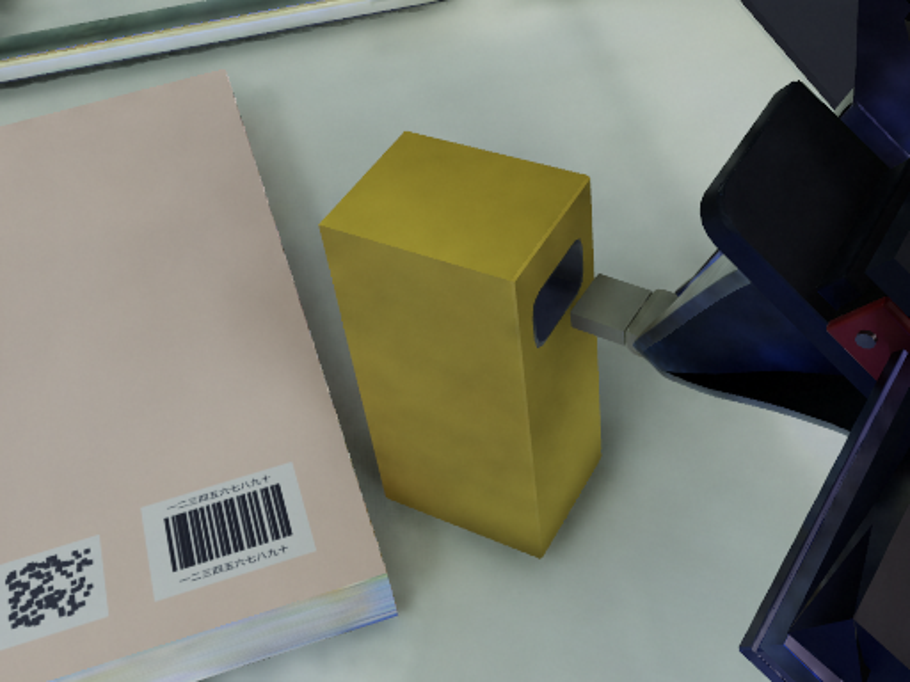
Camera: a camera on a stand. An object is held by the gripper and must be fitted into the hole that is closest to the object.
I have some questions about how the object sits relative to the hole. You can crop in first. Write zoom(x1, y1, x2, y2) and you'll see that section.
zoom(510, 210, 690, 390)
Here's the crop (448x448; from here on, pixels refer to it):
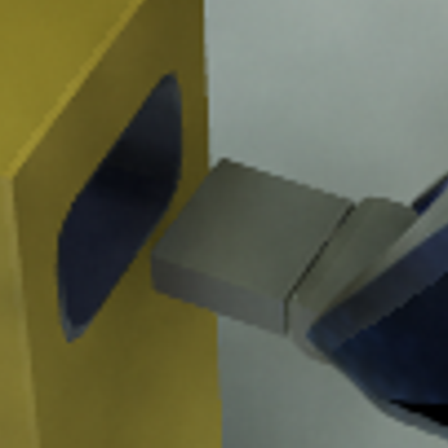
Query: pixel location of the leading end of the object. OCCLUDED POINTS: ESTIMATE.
(185, 222)
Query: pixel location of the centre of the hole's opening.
(121, 206)
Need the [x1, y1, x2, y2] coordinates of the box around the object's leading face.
[146, 153, 223, 292]
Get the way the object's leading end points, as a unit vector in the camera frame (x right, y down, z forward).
[-0.83, -0.32, 0.46]
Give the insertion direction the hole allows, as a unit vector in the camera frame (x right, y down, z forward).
[-0.87, -0.28, 0.41]
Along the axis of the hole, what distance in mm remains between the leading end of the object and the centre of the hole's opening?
3 mm
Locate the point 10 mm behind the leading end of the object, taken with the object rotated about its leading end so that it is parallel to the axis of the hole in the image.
(302, 256)
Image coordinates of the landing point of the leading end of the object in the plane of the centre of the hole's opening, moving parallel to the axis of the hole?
(156, 214)
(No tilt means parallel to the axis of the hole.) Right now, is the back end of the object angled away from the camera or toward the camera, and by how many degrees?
Toward the camera, 3 degrees
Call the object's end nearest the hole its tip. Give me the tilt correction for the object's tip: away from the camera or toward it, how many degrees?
Toward the camera, 3°
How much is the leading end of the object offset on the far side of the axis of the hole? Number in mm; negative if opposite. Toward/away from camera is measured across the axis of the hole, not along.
8
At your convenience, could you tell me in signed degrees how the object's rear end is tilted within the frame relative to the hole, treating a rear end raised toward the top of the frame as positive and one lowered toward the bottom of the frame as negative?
-3°
